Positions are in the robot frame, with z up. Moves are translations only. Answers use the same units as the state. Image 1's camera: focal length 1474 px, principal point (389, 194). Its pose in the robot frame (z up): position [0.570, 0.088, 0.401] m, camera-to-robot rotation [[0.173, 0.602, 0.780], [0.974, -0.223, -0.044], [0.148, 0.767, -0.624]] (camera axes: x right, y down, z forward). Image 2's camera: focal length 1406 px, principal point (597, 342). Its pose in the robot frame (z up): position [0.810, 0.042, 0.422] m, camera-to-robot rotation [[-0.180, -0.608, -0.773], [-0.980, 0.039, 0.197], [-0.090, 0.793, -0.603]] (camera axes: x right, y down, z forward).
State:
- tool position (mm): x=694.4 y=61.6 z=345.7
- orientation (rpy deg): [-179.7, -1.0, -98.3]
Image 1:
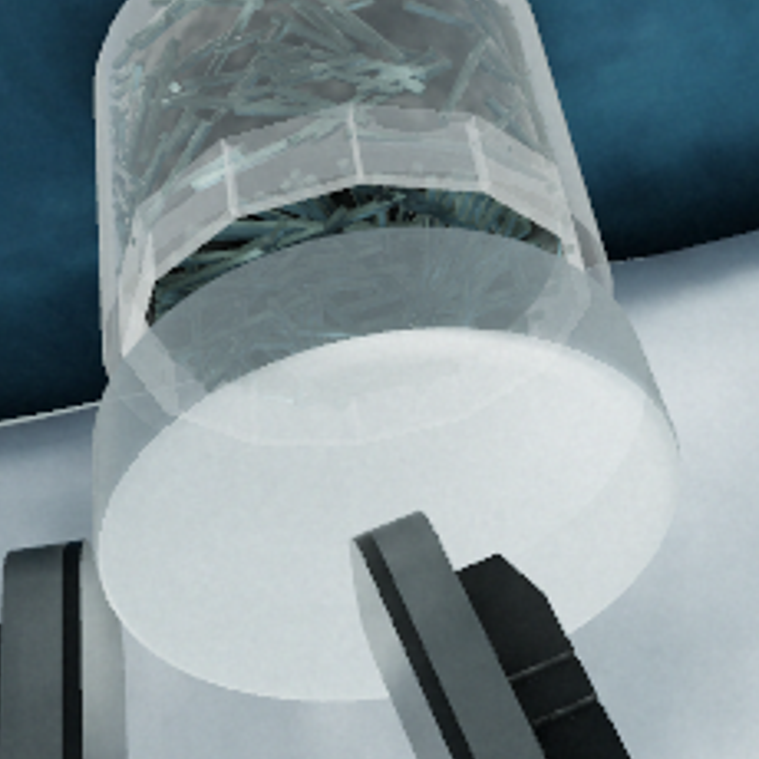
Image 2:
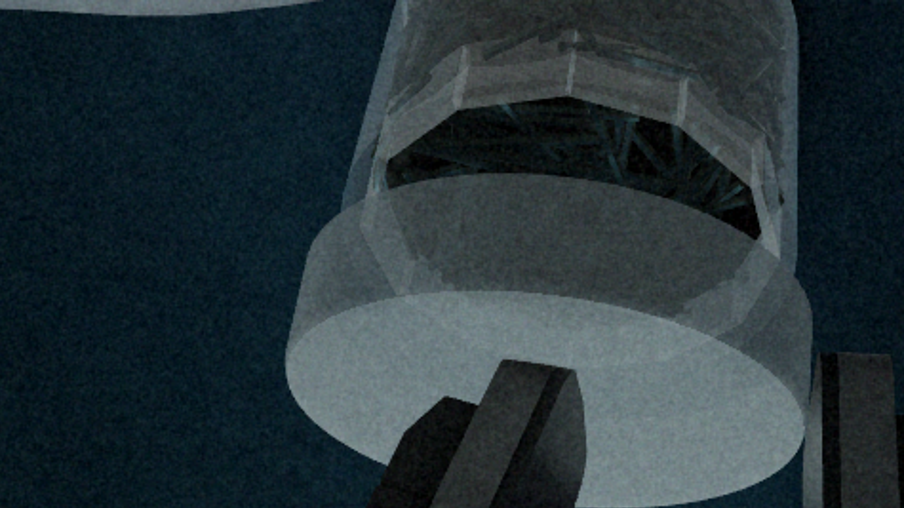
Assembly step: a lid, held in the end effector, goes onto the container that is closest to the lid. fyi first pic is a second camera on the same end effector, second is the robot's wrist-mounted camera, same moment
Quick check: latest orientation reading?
[-179.7, -1.0, -98.3]

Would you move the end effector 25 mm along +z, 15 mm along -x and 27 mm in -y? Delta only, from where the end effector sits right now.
x=-15.0 y=-27.0 z=25.0
